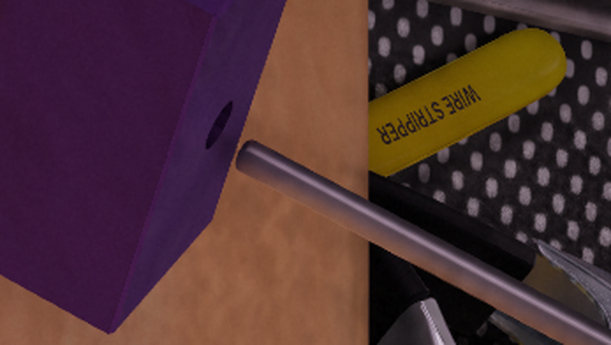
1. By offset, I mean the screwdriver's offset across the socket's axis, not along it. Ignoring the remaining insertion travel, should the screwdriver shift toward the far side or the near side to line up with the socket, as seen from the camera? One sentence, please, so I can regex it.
It should shift toward the near side.

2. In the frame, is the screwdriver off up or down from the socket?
down
